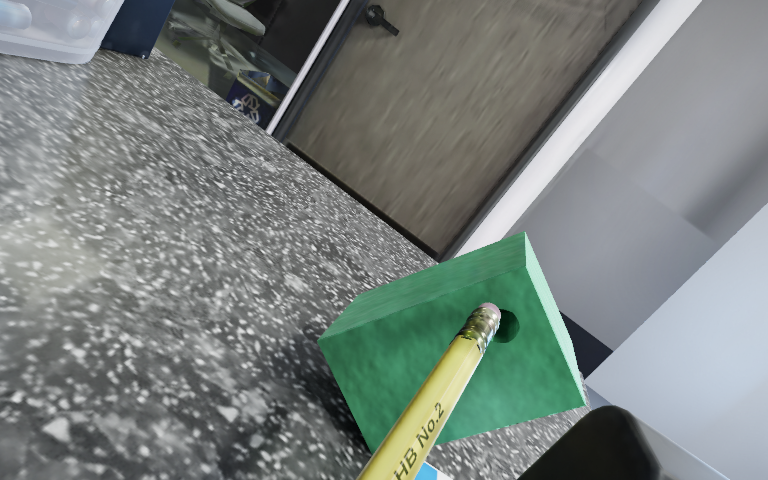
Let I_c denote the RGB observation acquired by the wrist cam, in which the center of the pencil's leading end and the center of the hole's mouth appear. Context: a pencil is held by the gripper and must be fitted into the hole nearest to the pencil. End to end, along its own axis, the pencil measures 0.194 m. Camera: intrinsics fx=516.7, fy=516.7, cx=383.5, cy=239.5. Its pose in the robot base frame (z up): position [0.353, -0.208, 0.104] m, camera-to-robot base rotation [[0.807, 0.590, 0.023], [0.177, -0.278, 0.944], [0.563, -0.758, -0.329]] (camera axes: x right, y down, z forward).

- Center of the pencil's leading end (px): (489, 312)
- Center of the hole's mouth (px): (500, 326)
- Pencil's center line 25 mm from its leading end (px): (458, 361)
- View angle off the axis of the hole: 22°
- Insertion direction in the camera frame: [0.25, -0.23, 0.94]
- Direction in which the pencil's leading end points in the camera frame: [0.44, -0.30, 0.85]
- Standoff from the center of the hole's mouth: 4 mm
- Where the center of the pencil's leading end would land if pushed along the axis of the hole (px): (490, 306)
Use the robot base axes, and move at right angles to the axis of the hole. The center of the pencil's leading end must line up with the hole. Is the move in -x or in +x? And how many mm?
5 mm +x
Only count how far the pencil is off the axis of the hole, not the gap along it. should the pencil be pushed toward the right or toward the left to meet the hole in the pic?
toward the right
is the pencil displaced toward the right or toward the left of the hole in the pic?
toward the left
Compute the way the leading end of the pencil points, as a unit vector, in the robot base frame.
[0.20, 0.96, 0.19]
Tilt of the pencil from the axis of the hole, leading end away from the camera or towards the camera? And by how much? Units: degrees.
6° towards
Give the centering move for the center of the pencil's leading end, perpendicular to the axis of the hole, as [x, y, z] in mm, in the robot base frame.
[5.3, -0.5, -2.5]
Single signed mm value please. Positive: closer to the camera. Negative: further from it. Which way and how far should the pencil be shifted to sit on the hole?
-5
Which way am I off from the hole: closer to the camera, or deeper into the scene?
Closer to the camera.
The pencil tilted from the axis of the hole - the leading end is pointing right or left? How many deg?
11° right
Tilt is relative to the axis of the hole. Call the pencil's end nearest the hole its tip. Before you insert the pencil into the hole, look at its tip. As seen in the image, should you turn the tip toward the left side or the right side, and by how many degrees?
The left side, 11 degrees
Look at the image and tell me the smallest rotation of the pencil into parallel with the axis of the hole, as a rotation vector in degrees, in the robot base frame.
[-11, 1, 6]
